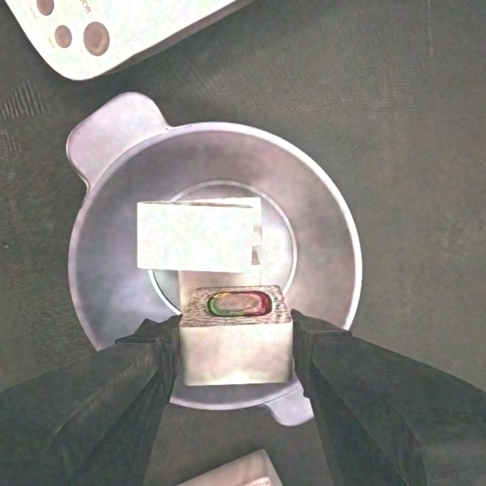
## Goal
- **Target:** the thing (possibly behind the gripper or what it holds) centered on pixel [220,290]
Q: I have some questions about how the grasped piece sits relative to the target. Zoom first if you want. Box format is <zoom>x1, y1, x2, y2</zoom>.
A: <zoom>100, 190, 330, 420</zoom>
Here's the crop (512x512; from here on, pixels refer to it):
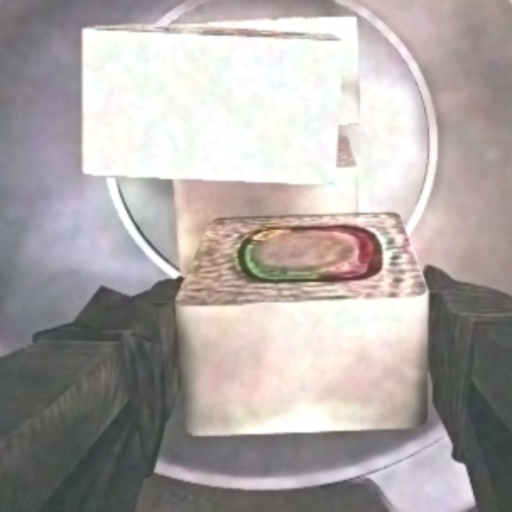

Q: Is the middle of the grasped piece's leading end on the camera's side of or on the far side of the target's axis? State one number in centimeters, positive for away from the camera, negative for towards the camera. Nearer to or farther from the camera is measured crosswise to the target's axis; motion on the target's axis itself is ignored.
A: +0.76

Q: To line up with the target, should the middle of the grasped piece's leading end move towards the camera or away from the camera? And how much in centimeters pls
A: 0.76 cm towards

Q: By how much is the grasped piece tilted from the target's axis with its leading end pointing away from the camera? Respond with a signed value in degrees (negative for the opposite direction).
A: -4

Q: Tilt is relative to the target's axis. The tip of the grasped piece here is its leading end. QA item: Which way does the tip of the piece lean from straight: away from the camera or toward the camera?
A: The tip leans 4° toward the camera.

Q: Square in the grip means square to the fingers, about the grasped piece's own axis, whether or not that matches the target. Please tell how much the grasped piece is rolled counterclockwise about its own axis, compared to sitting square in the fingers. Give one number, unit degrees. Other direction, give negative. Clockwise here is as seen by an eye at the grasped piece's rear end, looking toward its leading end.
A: +1

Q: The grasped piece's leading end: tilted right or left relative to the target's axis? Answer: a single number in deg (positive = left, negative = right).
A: -1
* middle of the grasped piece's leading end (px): (307, 263)
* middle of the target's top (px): (267, 223)
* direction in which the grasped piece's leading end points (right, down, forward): [-0.01, -0.21, 0.98]
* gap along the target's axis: 0.23 cm
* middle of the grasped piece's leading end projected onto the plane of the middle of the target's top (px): (306, 259)
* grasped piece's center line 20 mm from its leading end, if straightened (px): (309, 305)
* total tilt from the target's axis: 4 deg
